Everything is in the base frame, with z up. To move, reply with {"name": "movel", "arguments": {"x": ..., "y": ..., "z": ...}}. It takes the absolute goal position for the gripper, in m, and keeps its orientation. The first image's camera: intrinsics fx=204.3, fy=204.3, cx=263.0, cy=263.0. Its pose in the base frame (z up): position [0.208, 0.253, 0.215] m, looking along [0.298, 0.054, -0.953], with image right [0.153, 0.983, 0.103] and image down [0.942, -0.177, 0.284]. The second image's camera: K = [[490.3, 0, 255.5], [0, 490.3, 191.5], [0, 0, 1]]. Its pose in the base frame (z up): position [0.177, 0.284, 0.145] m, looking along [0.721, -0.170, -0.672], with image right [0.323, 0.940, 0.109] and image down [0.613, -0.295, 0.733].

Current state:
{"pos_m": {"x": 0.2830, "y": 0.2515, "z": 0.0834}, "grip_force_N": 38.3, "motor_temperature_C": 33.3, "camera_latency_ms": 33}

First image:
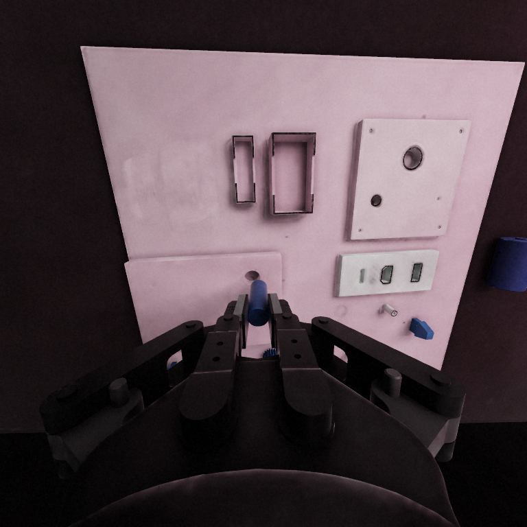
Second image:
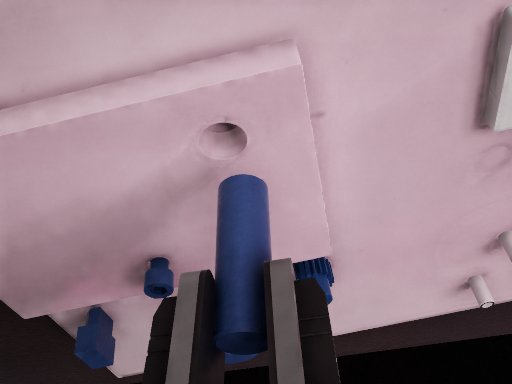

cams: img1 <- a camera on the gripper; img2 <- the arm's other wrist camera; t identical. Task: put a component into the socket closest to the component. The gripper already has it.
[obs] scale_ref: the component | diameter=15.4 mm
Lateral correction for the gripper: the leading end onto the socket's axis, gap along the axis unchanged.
{"name": "movel", "arguments": {"x": 0.2819, "y": 0.2469, "z": 0.0834}}
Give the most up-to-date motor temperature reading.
33.3 C
